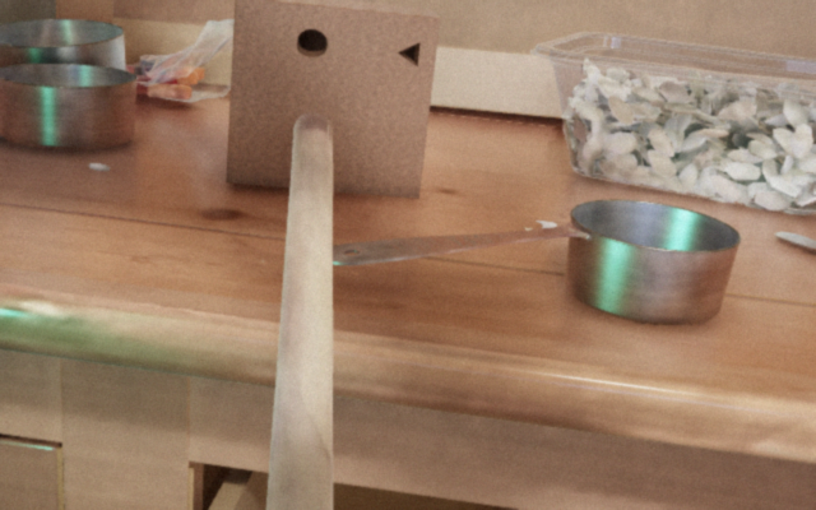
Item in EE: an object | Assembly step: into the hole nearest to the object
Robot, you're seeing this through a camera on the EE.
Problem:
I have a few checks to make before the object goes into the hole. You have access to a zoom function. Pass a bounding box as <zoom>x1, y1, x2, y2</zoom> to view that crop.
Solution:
<zoom>210, 0, 440, 230</zoom>
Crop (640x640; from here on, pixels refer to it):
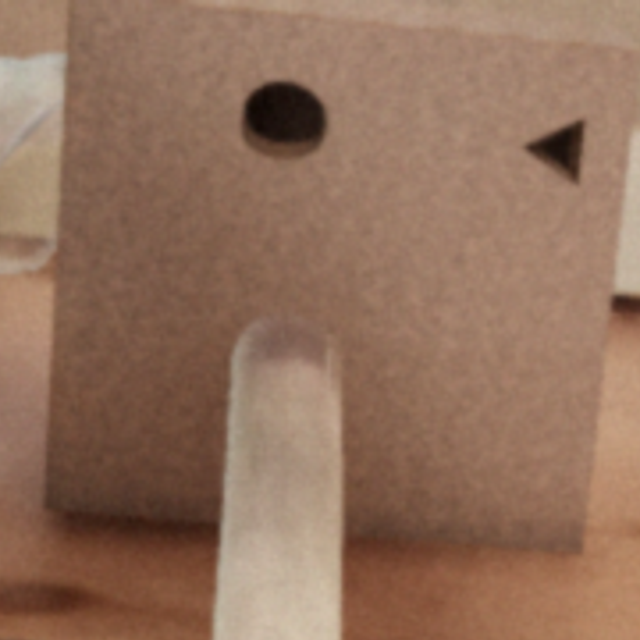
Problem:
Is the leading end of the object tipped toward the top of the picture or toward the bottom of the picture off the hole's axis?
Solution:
up
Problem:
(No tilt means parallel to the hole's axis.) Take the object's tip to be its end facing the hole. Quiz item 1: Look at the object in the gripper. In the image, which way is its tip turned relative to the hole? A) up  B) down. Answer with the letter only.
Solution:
A
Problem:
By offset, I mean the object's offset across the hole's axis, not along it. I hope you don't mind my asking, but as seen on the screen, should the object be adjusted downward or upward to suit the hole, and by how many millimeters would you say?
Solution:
Upward, 4.6 mm
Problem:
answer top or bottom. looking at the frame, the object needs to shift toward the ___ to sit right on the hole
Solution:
top
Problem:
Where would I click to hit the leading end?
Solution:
(286, 349)
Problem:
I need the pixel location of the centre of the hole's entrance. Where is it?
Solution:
(283, 122)
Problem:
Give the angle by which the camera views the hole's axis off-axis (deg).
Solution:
7
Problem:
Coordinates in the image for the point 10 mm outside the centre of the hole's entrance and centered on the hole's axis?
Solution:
(282, 131)
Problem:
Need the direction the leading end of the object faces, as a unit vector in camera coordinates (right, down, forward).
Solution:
[-0.06, -0.59, 0.81]
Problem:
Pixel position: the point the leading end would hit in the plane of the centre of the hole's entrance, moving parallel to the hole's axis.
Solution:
(301, 151)
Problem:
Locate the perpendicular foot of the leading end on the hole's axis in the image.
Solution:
(259, 307)
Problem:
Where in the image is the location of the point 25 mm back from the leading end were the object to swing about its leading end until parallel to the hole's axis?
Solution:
(282, 401)
